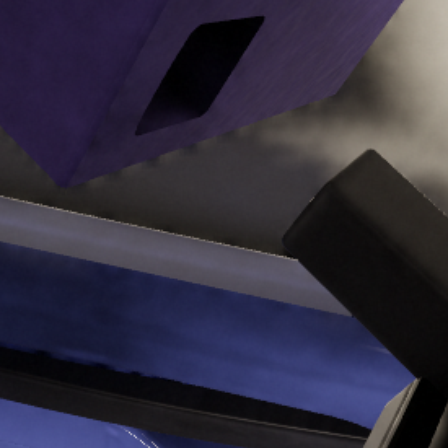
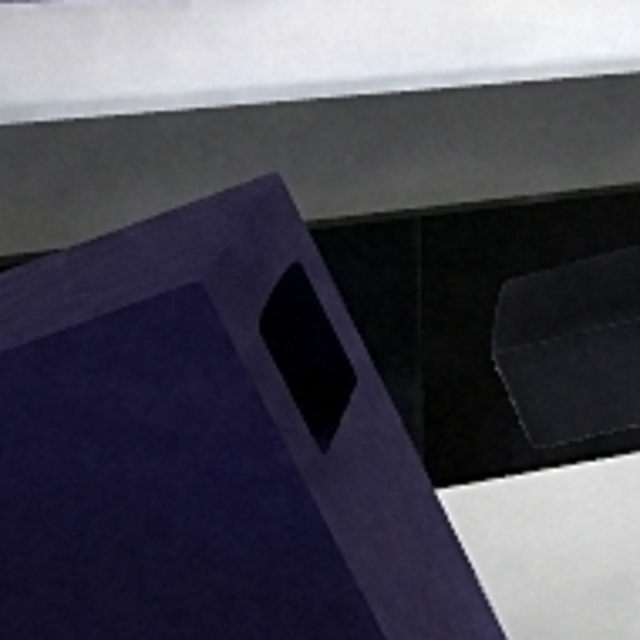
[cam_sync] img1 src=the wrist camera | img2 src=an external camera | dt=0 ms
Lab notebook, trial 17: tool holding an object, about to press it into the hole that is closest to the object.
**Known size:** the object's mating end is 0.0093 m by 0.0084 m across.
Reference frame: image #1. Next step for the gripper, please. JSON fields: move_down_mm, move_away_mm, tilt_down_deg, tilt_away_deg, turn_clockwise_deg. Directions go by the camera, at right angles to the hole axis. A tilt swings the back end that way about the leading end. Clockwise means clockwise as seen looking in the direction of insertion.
{"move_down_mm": 0.0, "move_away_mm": -5.4, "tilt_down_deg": 0, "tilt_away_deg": -5, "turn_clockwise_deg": 9}
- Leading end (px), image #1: (323, 193)
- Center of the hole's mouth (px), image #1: (199, 75)
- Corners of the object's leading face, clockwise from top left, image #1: (324, 182), (372, 142), (323, 202), (274, 244)
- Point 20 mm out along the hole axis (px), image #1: (379, 247)
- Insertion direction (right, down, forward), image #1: [-0.71, -0.69, 0.15]
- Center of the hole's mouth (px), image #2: (309, 352)
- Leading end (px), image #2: (515, 364)
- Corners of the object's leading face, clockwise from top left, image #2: (499, 276), (541, 376), (532, 455), (486, 351)
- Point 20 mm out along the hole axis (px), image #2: (590, 250)
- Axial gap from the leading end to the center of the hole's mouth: 13 mm
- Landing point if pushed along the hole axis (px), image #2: (331, 430)
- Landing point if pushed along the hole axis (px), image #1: (217, 91)
